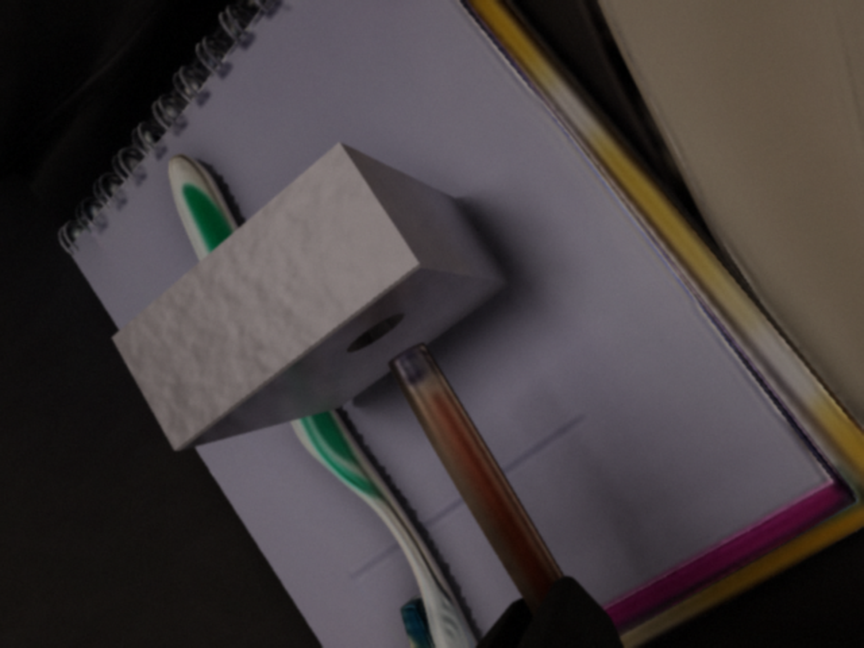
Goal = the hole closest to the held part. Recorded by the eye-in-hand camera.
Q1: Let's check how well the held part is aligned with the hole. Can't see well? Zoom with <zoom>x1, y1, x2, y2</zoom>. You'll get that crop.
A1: <zoom>290, 220, 500, 430</zoom>
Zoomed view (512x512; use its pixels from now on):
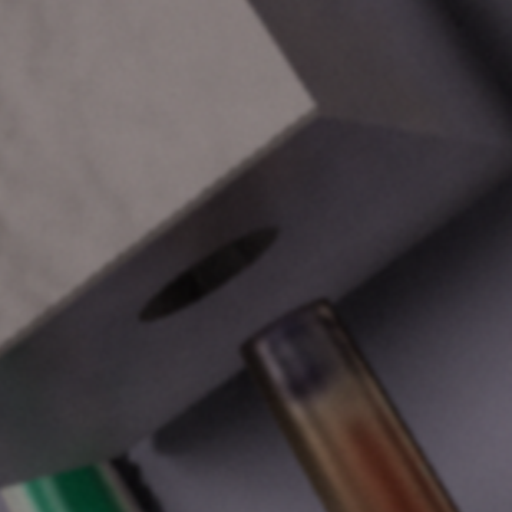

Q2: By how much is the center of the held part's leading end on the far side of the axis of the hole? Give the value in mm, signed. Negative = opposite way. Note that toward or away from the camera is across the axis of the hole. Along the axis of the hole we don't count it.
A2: 2
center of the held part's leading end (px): (282, 324)
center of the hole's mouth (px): (209, 275)
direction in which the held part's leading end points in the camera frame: [-0.51, -0.84, 0.20]
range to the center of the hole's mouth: 15.8 cm
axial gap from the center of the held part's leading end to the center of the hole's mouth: 7 mm
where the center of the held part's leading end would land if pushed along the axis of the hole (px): (241, 261)
